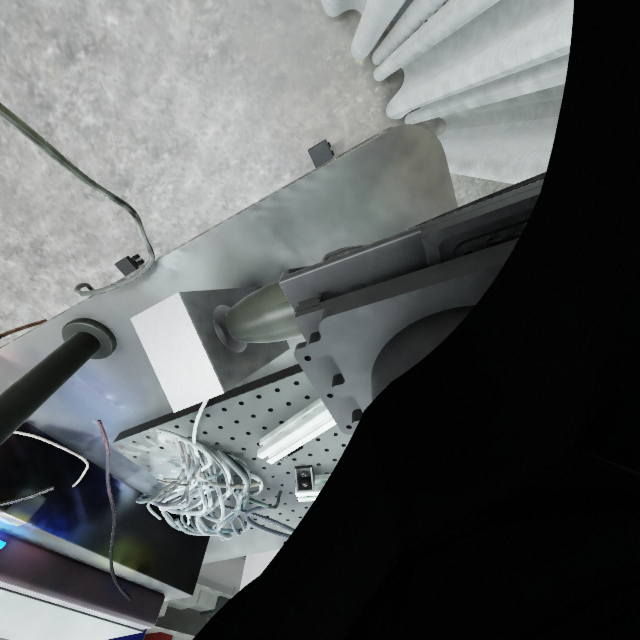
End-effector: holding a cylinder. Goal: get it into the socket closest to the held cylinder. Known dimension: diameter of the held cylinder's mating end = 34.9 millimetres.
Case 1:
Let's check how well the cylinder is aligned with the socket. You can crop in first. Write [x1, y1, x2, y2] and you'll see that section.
[200, 280, 330, 410]
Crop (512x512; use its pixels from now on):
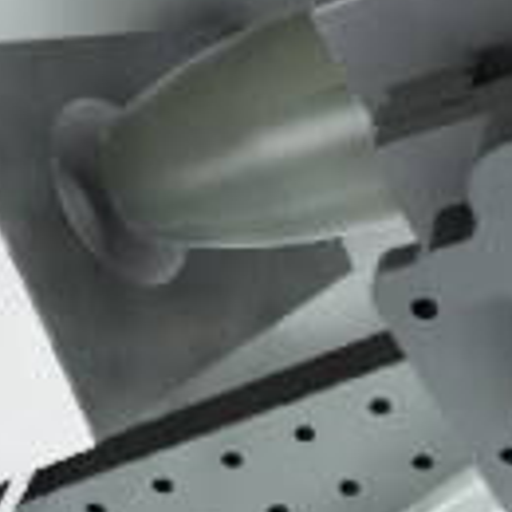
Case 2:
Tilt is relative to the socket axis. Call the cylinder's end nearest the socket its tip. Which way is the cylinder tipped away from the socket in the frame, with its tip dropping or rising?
rising
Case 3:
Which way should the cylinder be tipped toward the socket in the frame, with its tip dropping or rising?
dropping
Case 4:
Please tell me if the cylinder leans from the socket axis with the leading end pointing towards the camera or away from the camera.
away
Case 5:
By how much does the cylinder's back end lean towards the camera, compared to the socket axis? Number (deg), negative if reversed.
3
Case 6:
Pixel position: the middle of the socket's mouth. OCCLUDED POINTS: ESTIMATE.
[123, 190]
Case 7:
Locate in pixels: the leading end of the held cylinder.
[143, 178]
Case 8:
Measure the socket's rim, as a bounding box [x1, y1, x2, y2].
[50, 98, 188, 285]
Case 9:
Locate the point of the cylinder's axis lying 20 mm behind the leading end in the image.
[236, 149]
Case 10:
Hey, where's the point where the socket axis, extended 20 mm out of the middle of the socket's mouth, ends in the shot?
[213, 148]
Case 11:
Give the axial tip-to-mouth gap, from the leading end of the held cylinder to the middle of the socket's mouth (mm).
4.8
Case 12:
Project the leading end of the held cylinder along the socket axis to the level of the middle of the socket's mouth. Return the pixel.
[122, 188]
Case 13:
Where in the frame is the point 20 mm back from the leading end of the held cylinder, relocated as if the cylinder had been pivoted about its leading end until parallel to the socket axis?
[234, 136]
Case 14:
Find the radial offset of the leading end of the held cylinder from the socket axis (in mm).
0.5
